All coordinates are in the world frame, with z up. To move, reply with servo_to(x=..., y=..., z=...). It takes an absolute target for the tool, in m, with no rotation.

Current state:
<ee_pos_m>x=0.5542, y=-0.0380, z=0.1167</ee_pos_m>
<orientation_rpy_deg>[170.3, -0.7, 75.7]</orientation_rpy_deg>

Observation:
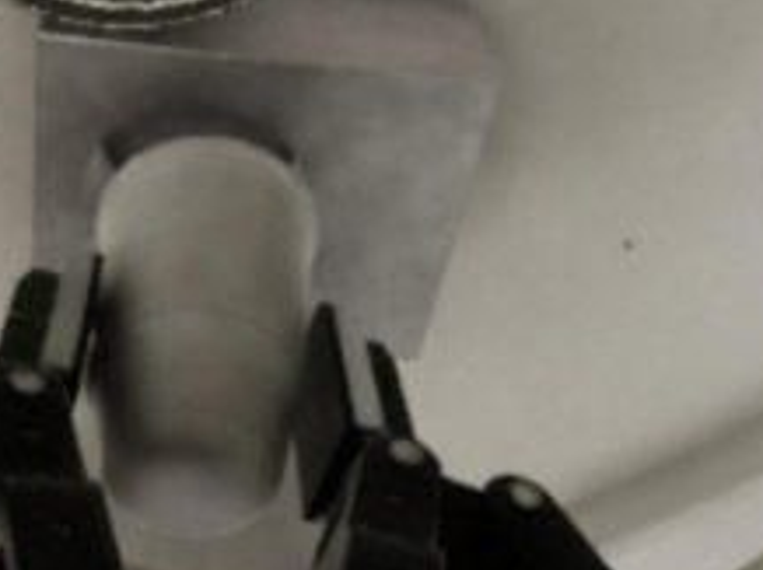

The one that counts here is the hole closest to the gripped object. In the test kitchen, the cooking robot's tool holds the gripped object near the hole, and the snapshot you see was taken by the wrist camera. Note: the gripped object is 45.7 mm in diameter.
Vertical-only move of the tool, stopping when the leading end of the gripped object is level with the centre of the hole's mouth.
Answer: servo_to(x=0.5542, y=-0.0380, z=0.1002)
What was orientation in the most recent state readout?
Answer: [170.3, -0.7, 75.7]
